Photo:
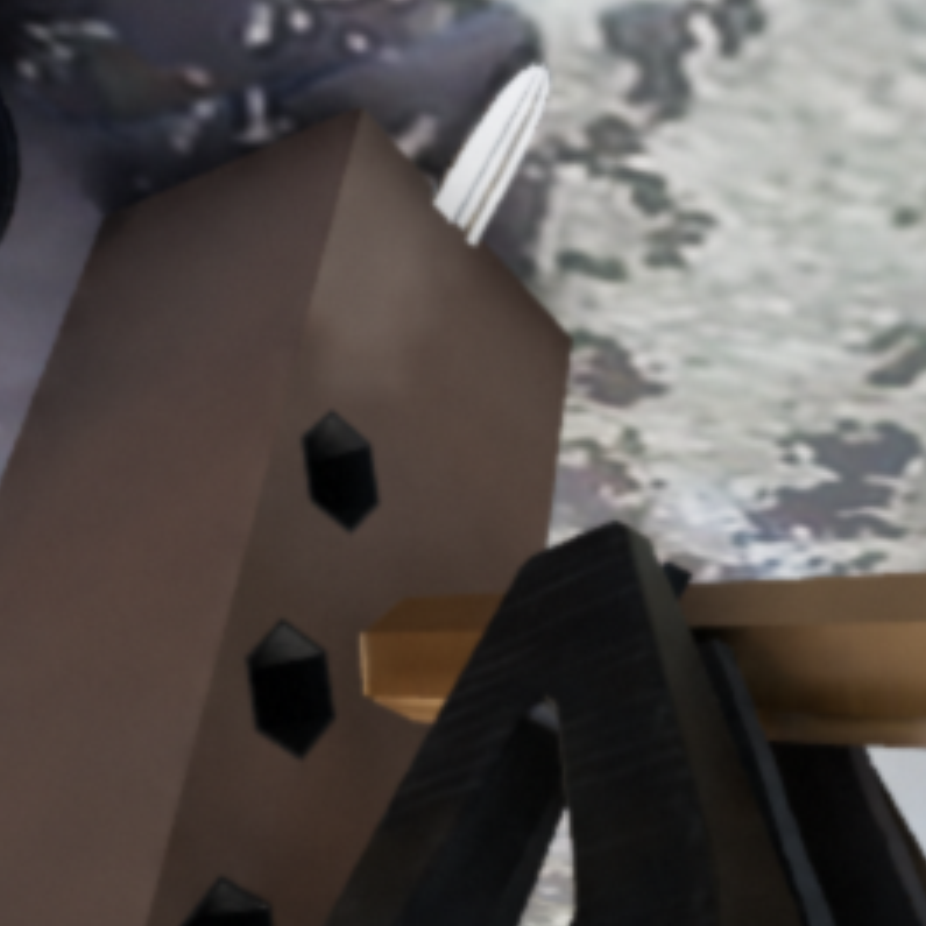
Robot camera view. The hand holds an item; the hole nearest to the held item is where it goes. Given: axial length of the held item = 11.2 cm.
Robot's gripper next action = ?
Swing the item's back end 6.7° toward the top of the picture and 20.7° away from the viewer, pivoting on its leading end. Shift the item 0.6 mm toward the bottom of the picture and 4.9 mm toward the viewer. Then push it straight in.
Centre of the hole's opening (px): (291, 688)
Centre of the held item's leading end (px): (399, 659)
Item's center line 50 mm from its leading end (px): (805, 659)
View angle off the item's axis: 33.6°
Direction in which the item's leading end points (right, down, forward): [-0.62, 0.16, 0.77]
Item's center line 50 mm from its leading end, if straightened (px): (911, 548)
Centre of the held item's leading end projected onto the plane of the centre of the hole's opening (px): (323, 675)
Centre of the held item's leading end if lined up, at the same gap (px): (369, 672)
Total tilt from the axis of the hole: 21.7°
